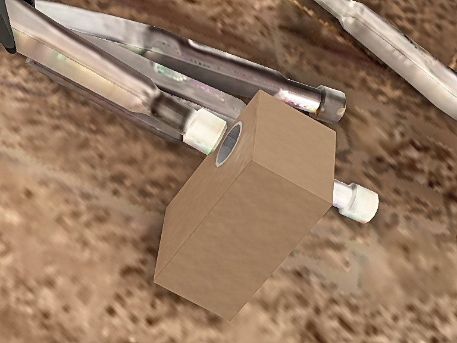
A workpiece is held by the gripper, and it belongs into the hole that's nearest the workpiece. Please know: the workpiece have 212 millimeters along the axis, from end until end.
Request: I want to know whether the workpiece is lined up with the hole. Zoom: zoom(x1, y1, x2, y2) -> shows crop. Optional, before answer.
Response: zoom(110, 70, 300, 260)
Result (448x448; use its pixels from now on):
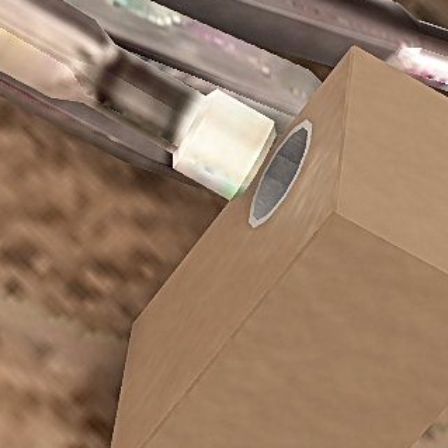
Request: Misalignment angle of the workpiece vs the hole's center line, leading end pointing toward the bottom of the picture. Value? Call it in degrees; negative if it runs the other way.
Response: 1
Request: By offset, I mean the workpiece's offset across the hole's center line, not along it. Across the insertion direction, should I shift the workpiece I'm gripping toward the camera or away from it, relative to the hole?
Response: I should shift it toward the camera.
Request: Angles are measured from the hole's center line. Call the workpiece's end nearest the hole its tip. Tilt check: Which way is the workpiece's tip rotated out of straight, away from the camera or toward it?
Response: The tip is rotated 11° toward the camera.
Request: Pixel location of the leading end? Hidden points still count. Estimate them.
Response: (258, 164)
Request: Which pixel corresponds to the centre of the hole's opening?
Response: (280, 173)
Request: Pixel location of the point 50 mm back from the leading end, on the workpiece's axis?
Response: (59, 51)
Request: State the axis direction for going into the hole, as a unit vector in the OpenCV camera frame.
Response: [0.85, 0.46, 0.27]
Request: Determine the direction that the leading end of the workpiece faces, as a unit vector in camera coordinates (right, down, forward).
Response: [0.87, 0.49, 0.08]
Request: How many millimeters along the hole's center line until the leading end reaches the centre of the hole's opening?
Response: 2.1 mm
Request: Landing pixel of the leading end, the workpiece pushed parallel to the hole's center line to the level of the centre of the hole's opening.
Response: (267, 169)
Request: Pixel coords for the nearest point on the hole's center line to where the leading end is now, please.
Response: (271, 169)
